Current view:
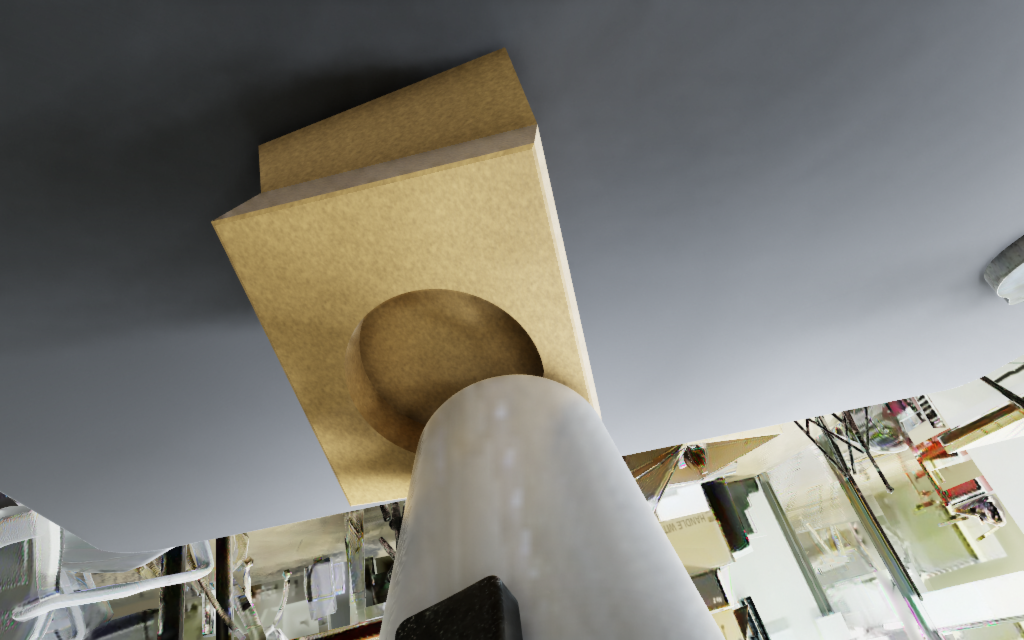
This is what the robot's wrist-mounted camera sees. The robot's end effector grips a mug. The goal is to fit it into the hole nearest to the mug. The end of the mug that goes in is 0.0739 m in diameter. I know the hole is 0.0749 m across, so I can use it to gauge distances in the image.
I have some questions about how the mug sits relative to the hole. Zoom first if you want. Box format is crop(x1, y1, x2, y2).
crop(270, 90, 820, 640)
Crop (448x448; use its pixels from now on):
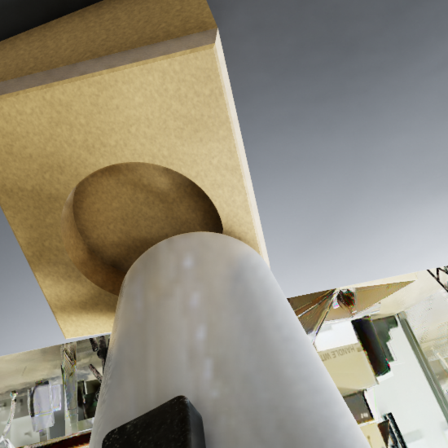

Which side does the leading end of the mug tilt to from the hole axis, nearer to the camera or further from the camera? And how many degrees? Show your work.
Leading end at [197, 299]
50 mm back along its center line: [210, 379]
If it were straight, that would be at [189, 389]
The difference has a component of 12.0 px nearer to the camera
At about 1.92 px/mm, that's 12.0 / 1.92 = 6.2 mm
Its tail end leans asin(6.2 / 50) = 7° that way, so its leading end points further from the camera
Answer: 7° further

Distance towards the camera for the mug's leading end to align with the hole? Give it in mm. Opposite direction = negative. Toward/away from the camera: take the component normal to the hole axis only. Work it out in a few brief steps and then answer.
Leading end at [197, 299], hole at [141, 237]
Gap along the axis ≈ 9.1 mm
Pushed straight in, it lands at [199, 286]
Its miss has a component of 38.3 px further from the camera
Scale that way ≈ 1.74 px/mm
Offset = 38.3 / 1.74 = 22.0 mm
Answer: 22.0

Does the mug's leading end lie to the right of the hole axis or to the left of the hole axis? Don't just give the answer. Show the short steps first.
Leading end at [197, 299], hole at [141, 237]
Gap along the axis ≈ 9.1 mm
Pushed straight in, it lands at [199, 286]
Its miss has a component of 65.5 px to the right
Scale that way ≈ 2.14 px/mm
Offset = 65.5 / 2.14 = 30.6 mm
Answer: Right

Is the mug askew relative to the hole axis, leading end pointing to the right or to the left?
Left

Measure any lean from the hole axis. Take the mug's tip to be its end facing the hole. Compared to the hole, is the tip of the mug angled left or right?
Left.
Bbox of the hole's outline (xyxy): [60, 162, 223, 301]
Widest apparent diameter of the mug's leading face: 154 px
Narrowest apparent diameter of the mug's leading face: 129 px
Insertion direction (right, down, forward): [0.06, -0.45, 0.89]
